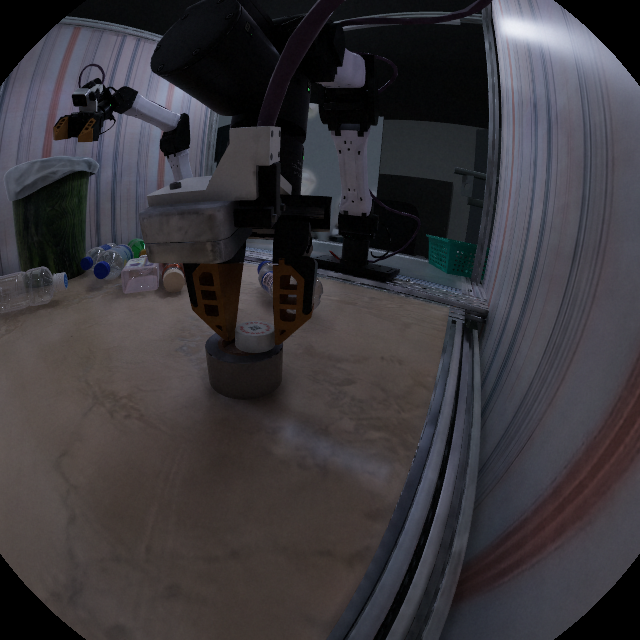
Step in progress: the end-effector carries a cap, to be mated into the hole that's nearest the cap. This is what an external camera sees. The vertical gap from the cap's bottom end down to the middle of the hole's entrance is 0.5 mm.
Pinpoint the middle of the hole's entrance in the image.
[244, 342]
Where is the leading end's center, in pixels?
[255, 343]
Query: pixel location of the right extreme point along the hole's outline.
[266, 342]
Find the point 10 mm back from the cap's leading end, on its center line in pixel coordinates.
[255, 331]
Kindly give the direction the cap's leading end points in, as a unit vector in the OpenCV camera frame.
[-0.08, 0.93, 0.35]
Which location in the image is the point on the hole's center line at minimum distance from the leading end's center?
[243, 341]
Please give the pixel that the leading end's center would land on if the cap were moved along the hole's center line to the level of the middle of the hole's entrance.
[255, 344]
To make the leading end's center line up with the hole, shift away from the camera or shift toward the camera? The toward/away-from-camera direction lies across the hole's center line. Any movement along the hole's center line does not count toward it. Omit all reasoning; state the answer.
away
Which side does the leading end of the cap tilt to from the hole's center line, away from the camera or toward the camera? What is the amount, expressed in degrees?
toward, 2°
